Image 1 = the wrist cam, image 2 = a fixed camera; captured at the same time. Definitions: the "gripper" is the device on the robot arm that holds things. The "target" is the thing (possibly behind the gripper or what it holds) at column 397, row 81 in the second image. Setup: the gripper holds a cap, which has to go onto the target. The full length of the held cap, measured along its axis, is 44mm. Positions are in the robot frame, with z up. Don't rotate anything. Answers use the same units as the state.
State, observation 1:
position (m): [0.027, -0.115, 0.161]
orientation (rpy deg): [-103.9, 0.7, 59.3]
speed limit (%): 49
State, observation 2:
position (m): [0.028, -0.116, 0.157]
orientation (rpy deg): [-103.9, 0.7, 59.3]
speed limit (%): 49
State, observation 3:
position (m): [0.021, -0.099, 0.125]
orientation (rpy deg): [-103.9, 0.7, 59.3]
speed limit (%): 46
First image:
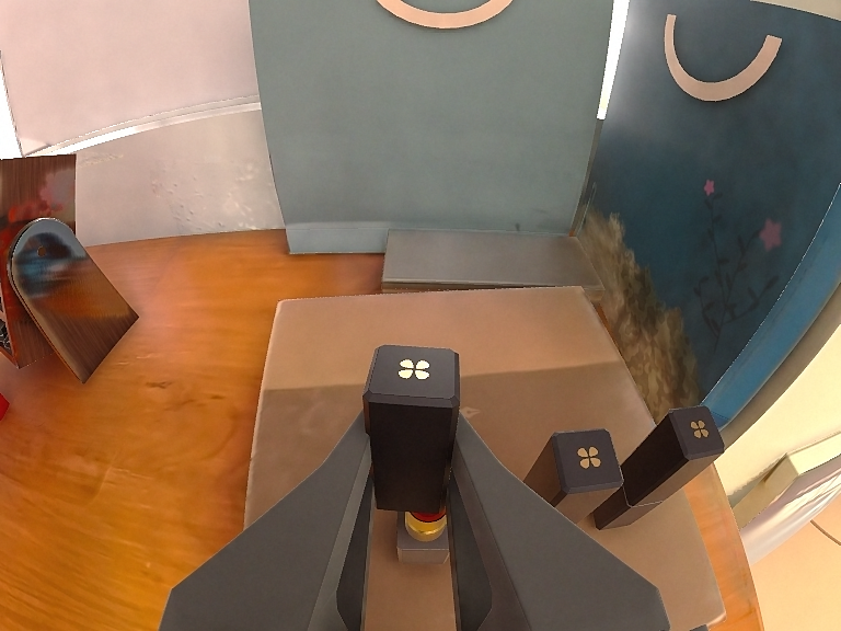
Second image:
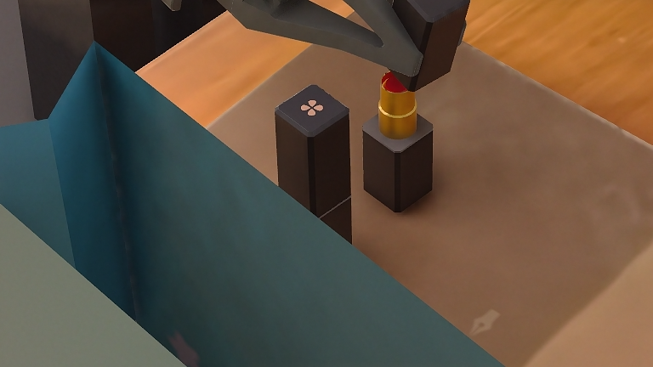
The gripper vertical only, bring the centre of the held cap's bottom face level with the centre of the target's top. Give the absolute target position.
[0.021, -0.099, 0.116]
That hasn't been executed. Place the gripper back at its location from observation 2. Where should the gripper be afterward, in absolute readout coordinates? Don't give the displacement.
[0.028, -0.116, 0.157]
